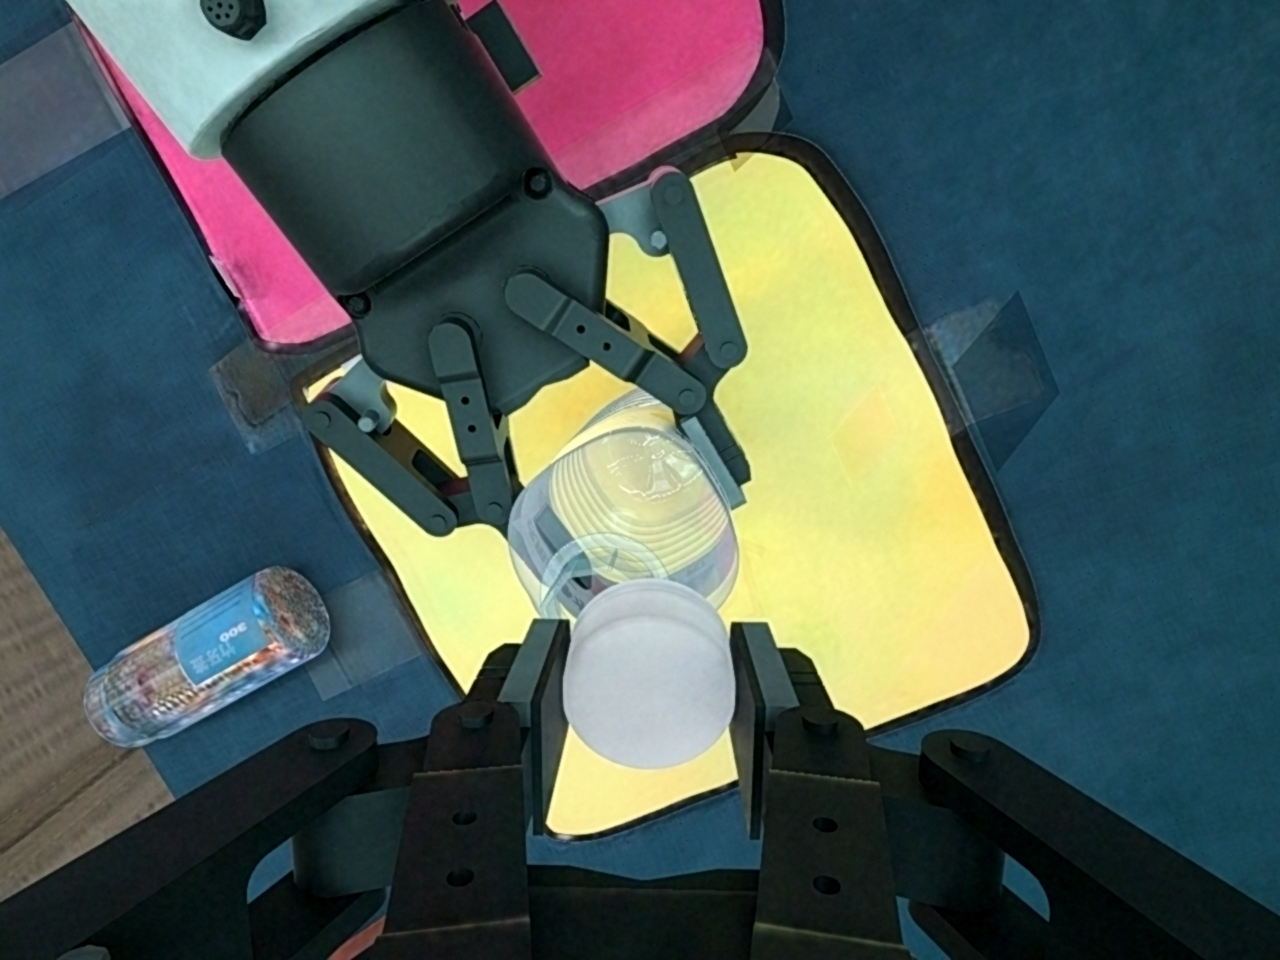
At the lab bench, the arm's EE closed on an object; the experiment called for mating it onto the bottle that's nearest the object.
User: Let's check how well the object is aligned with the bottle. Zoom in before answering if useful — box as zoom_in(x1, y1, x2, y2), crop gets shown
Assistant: zoom_in(520, 480, 880, 840)
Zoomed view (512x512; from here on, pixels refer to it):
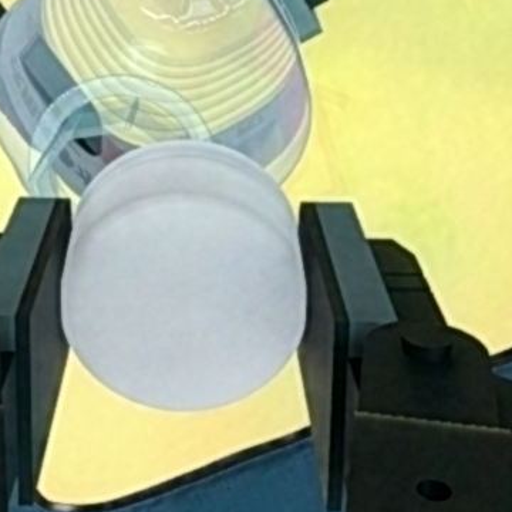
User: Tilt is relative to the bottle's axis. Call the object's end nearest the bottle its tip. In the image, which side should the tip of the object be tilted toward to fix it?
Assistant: Right
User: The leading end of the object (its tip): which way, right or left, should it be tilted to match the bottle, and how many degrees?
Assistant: Right, 5°
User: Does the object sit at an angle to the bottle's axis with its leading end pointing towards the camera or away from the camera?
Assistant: towards
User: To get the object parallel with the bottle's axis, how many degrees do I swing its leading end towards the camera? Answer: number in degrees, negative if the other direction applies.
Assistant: -5
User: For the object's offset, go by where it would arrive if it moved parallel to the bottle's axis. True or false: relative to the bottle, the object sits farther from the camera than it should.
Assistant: False
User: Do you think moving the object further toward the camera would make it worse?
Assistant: Yes
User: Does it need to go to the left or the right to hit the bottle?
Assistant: left
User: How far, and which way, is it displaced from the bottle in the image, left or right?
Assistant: 12.0 mm right
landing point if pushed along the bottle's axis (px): (192, 199)
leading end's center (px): (184, 243)
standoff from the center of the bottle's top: 16.2 mm
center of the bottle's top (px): (110, 202)
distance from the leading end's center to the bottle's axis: 12.6 mm
